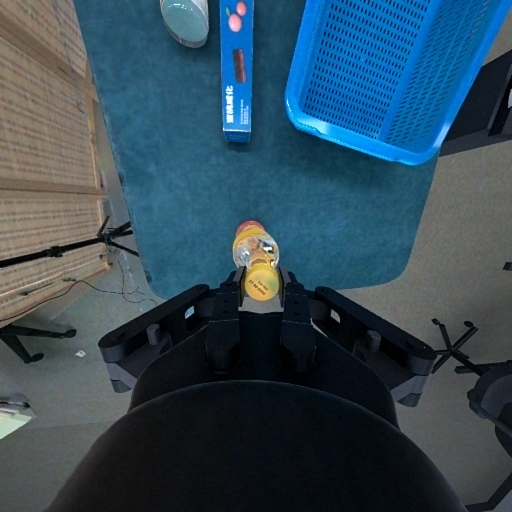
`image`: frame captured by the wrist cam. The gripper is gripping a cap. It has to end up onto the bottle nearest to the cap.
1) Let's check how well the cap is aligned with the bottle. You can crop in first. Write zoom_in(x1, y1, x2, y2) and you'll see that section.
zoom_in(220, 200, 320, 300)
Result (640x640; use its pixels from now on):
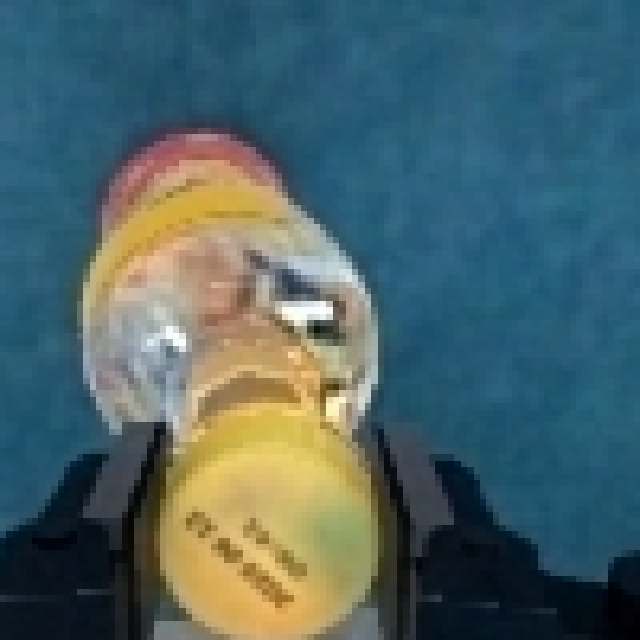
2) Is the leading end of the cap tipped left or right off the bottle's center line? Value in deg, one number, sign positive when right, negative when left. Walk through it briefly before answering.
Leading end at [268, 497]
10 mm back along its center line: [268, 528]
If it were straight, that would be at [276, 528]
The difference has a component of 8.3 px left
At about 7.19 px/mm, that's 8.3 / 7.19 = 1.2 mm
Its tail end leans asin(1.2 / 10) = 7° that way, so its leading end points right
Final answer: +7
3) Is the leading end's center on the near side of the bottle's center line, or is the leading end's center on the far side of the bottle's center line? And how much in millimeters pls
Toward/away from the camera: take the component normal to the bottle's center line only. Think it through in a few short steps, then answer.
Leading end at [268, 497], bottle at [252, 429]
Gap along the axis ≈ 34.4 mm
Pushed straight on, it lands at [247, 415]
Its miss has a component of 15.1 px to the near side
Scale that way ≈ 5.17 px/mm
Offset = 15.1 / 5.17 = 2.9 mm
Final answer: Near side, 2.9 mm
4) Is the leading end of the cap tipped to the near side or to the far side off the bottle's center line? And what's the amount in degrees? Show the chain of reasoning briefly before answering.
Leading end at [268, 497]
10 mm back along its center line: [268, 528]
If it were straight, that would be at [276, 528]
The difference has a component of 1.9 px to the near side
At about 6.46 px/mm, that's 1.9 / 6.46 = 0.3 mm
Its tail end leans asin(0.3 / 10) = 2° that way, so its leading end points to the far side
Final answer: Far side, 2 deg
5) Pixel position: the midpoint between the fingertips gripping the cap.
[268, 500]
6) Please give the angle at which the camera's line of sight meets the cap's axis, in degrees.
25 deg
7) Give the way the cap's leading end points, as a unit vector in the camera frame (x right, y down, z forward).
[0.05, -0.30, 0.95]
